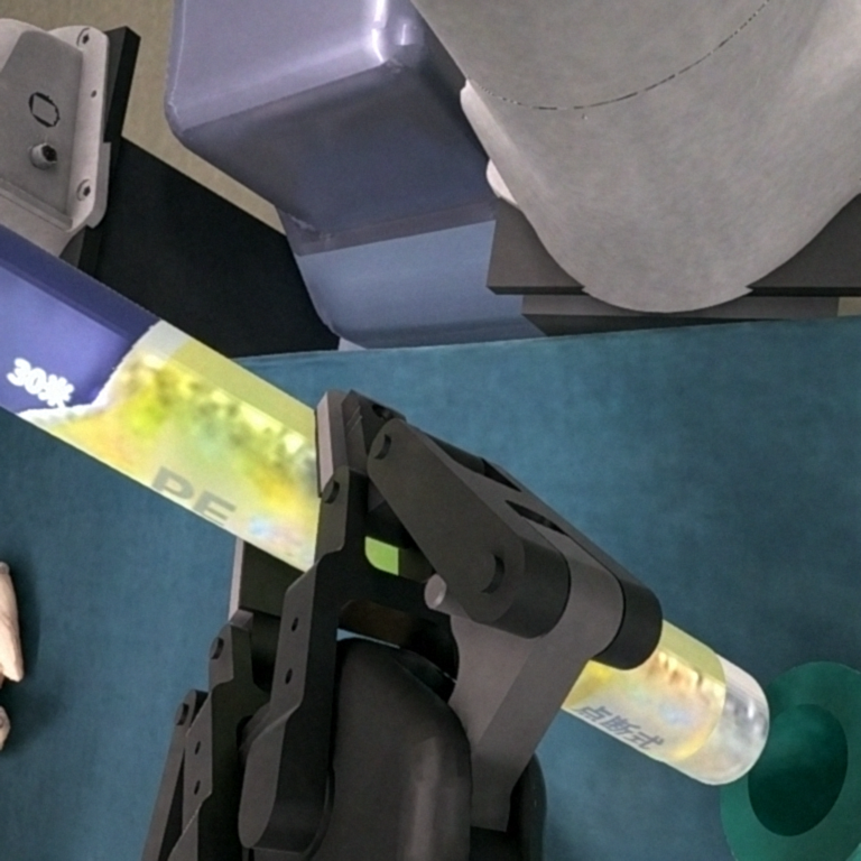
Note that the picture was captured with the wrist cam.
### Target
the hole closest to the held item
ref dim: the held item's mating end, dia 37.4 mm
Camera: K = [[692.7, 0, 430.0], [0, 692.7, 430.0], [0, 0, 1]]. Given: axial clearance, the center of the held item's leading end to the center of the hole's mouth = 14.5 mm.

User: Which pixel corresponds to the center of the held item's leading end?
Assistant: [724, 726]

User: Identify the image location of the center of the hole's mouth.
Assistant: [794, 766]

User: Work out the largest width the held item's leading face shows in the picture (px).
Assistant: 116

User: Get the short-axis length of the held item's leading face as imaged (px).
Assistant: 87

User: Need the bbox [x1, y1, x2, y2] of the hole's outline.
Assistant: [748, 703, 847, 836]

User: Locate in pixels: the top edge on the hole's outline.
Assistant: [820, 704]

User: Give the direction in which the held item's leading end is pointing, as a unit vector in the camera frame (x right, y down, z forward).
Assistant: [0.83, 0.51, 0.23]

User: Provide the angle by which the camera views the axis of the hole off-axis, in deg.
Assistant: 54

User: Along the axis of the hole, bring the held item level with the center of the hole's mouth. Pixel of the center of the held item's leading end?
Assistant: [763, 749]

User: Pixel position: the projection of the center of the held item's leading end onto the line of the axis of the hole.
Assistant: [751, 741]

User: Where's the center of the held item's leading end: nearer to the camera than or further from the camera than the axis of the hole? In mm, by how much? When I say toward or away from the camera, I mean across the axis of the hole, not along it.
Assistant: 15.1 mm further

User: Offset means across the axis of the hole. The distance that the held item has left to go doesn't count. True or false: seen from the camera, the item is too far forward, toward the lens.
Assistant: False

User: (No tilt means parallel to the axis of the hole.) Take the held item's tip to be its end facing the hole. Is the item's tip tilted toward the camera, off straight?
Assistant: No.

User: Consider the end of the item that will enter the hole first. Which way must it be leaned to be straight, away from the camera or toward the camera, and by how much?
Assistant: Toward the camera, 12°
